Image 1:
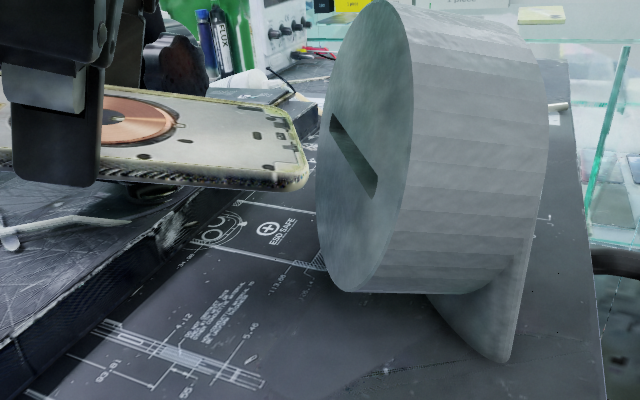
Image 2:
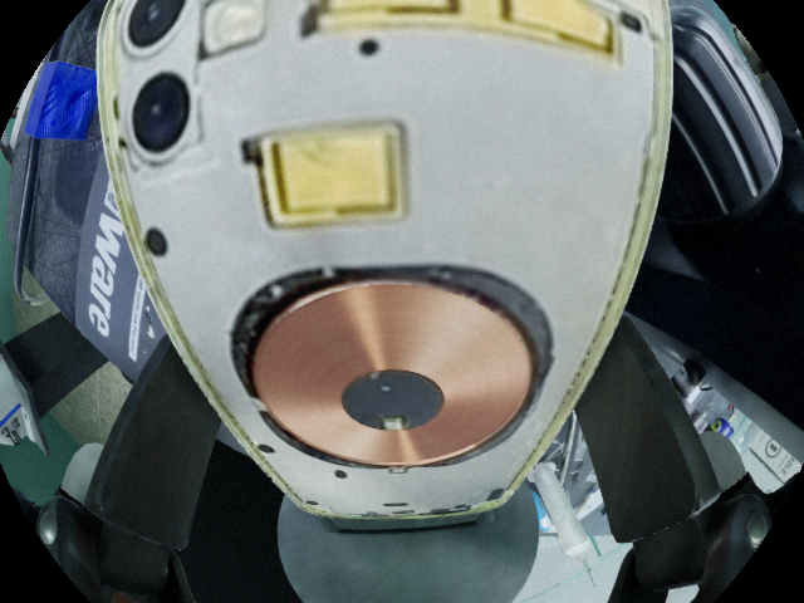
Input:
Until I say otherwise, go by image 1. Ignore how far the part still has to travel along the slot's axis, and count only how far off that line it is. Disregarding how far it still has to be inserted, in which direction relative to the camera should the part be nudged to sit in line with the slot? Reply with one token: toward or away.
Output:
away

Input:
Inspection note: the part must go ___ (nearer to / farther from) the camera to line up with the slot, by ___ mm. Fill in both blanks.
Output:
Farther from, 1.8 mm
